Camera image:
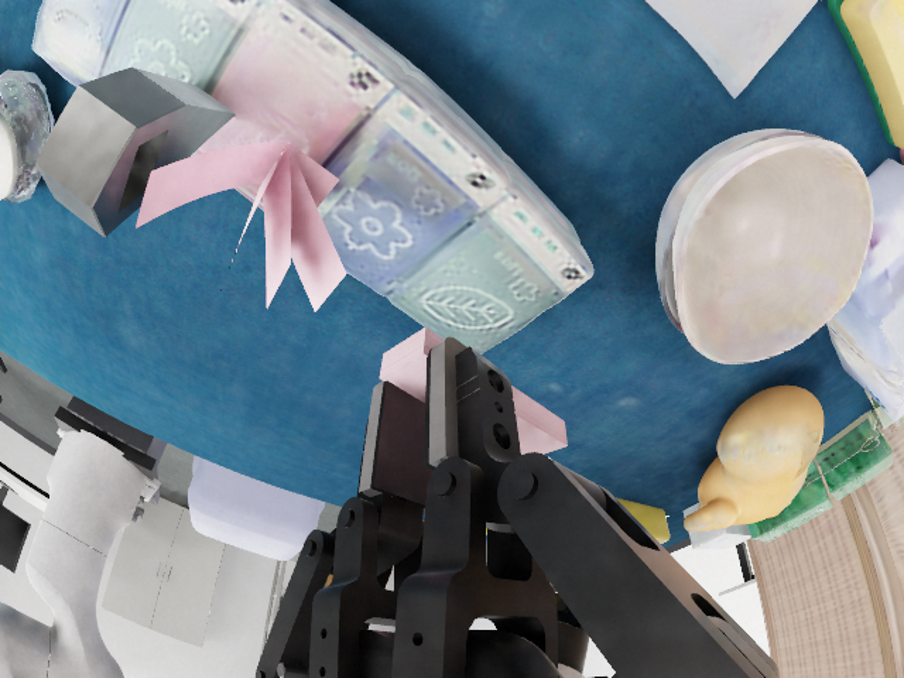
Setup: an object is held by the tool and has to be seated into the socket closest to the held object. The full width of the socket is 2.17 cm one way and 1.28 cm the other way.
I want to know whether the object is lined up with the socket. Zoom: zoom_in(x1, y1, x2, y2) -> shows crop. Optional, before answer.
zoom_in(0, 0, 560, 560)
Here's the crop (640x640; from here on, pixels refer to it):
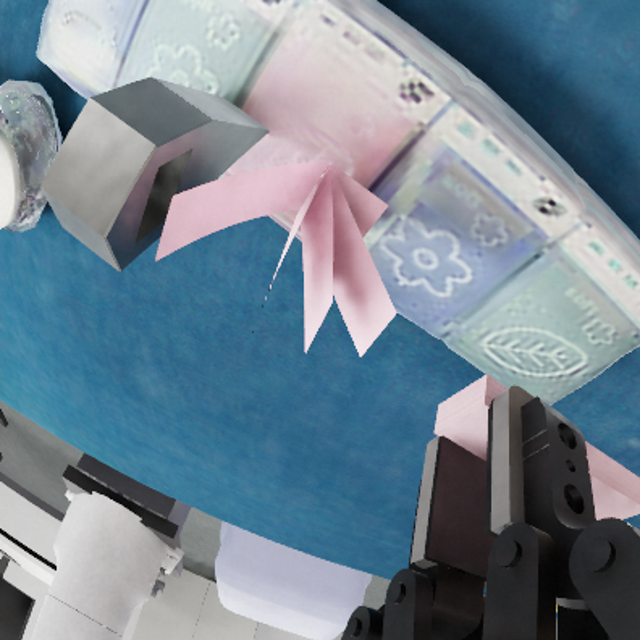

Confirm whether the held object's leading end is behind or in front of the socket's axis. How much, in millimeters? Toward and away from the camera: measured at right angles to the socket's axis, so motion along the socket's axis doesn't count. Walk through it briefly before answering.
Leading end at [459, 404], socket at [162, 196]
Gap along the axis ≈ 87.8 mm
Pushed straight in, it lands at [158, 197]
Its miss has a component of 2.3 px toward the viewer
Scale that way ≈ 1.5 px/mm
Offset = 2.3 / 1.5 = 1.5 mm
=> In front, 1.5 mm

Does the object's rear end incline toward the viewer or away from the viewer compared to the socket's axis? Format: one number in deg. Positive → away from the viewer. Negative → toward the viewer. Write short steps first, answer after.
If it were straight, the object would be seen about 113° from end-on
It's seen about 118° from end-on
Its rear end leans 118 - 113 = 5° away from the viewer, so its leading end points toward the viewer
=> +5

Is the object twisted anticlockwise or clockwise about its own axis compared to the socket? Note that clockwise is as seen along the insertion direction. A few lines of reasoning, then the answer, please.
Across its leading end, its midline runs from [457, 419] to [461, 390]
Matched to the socket, that would run from [459, 418] to [460, 391]
So it's rolled about 6° anticlockwise
=> Anticlockwise

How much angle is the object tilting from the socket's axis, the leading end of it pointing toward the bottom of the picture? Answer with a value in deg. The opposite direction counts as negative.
+1

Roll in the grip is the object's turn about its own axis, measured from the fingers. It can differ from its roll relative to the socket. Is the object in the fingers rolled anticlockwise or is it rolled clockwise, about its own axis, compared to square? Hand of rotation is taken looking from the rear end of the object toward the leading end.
Anticlockwise
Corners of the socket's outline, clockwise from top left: [158, 167], [193, 147], [165, 219], [134, 244]
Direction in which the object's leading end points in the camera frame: [-0.69, -0.48, -0.55]
